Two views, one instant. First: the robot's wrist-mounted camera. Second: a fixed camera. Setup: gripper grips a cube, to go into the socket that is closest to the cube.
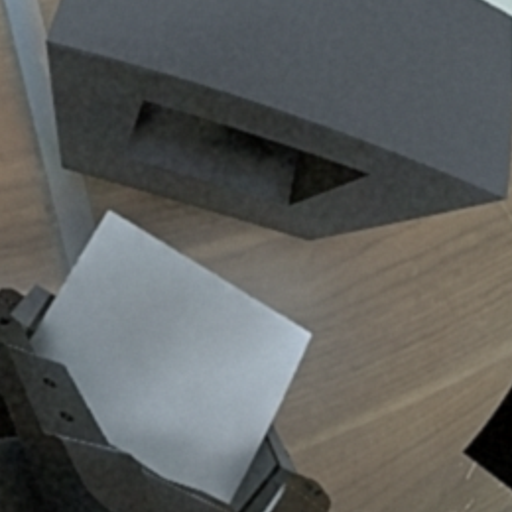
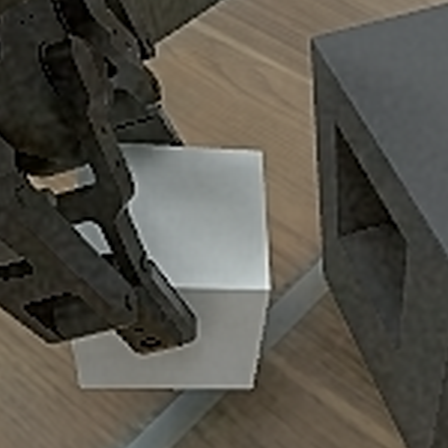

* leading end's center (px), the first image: x=179, y=292
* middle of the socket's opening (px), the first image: x=230, y=163
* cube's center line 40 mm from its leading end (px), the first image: x=118, y=403
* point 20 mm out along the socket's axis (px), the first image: x=215, y=222
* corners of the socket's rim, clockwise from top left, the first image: x=143, y=99, x=370, y=174, x=287, y=206, x=122, y=156
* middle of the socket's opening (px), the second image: x=367, y=239
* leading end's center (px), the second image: x=257, y=272
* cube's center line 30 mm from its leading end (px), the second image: x=178, y=270
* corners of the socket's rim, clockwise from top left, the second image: x=334, y=120, x=407, y=243, x=398, y=353, x=337, y=237
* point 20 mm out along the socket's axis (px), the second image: x=318, y=254
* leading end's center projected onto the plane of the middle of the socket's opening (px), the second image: x=362, y=240
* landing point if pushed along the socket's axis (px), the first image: x=213, y=162

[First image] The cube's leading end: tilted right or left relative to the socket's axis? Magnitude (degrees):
right, 12 degrees

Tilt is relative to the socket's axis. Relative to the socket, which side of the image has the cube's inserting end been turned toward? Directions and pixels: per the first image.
Right

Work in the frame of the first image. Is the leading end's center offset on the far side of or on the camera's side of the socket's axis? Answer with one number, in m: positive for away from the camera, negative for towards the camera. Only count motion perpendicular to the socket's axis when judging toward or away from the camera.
0.004

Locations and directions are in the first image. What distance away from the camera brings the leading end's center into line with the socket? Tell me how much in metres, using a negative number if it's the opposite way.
-0.004

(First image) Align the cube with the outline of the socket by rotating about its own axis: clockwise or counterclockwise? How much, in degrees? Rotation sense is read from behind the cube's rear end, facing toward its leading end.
counterclockwise, 3 degrees

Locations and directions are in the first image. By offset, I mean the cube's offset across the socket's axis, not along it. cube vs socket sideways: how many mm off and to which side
5 mm, left

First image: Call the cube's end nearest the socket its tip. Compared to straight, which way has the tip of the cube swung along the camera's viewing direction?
Away from the camera

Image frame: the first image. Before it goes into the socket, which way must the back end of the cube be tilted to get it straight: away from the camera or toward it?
The back end must be tilted 14° away from the camera.
